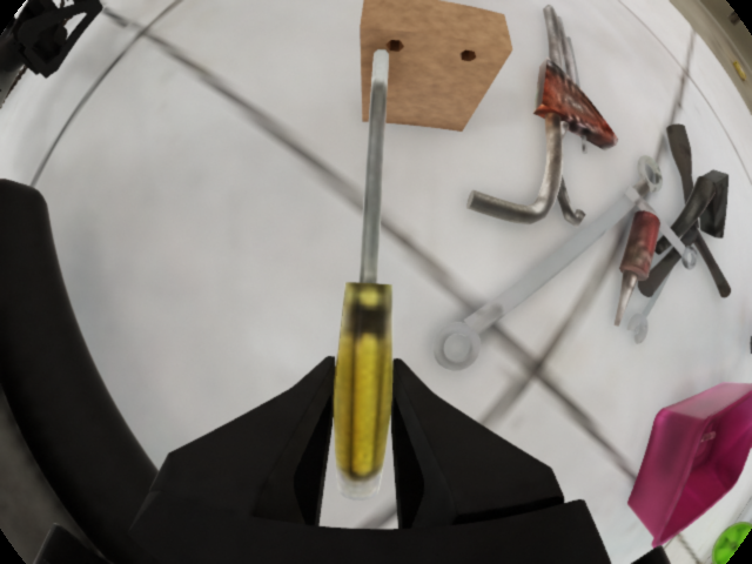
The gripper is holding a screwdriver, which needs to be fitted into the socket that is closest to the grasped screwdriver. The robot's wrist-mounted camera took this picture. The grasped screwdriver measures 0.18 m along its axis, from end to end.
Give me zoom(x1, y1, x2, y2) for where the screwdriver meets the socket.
zoom(340, 0, 460, 120)
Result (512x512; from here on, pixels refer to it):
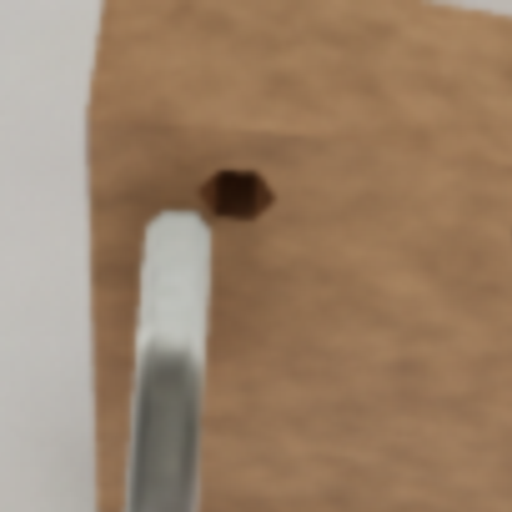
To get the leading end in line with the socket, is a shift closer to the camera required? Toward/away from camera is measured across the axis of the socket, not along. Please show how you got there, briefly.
Leading end at (178, 228), socket at (237, 195)
Gap along the axis ≈ 2.0 mm
Pushed straight in, it lands at (179, 215)
Its miss has a component of 23.5 px farther from the camera
Scale that way ≈ 6.41 px/mm
Offset = 23.5 / 6.41 = 3.7 mm
Final answer: Yes
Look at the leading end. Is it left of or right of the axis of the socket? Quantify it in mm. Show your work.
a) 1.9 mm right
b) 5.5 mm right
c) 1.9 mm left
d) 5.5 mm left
Leading end at (178, 228), socket at (237, 195)
Gap along the axis ≈ 2.0 mm
Pushed straight in, it lands at (179, 215)
Its miss has a component of 55.7 px left
Scale that way ≈ 10.15 px/mm
Offset = 55.7 / 10.15 = 5.5 mm
Final answer: d
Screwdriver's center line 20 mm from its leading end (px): (168, 374)
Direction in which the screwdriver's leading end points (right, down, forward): [0.06, -1.00, 0.03]
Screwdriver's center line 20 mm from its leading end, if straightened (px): (167, 376)
